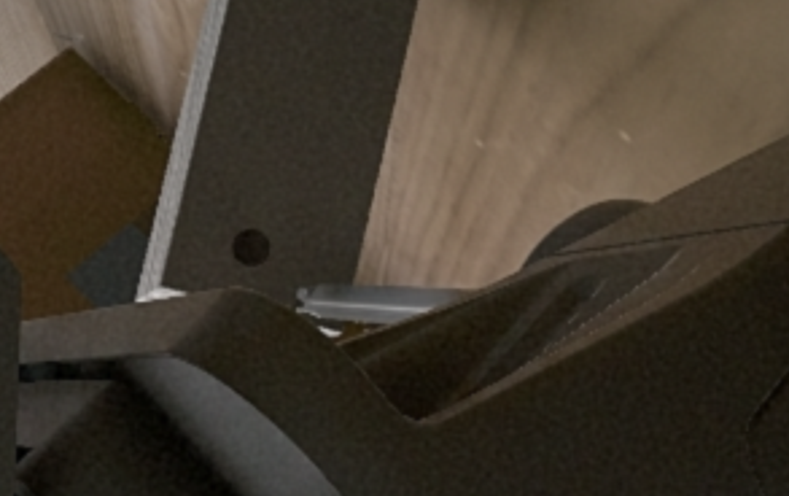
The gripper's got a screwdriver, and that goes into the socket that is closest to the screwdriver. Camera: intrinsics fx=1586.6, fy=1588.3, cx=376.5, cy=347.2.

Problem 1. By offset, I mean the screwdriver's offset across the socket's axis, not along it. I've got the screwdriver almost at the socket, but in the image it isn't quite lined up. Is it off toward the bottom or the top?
bottom

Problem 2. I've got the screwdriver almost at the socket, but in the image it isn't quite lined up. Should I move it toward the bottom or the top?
top

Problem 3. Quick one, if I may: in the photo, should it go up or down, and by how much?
Up, 9.5 mm

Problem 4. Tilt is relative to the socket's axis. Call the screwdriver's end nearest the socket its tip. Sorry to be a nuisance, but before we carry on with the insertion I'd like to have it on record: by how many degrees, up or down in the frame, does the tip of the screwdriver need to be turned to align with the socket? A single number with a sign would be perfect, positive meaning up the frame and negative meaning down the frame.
-5°

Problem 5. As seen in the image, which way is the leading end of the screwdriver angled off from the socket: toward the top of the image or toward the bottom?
top

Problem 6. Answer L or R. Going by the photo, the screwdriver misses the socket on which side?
R

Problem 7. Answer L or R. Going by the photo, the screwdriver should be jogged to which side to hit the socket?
L

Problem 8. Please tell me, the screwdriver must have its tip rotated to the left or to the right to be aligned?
To the right.

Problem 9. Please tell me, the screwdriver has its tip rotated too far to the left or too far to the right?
Too far to the left.
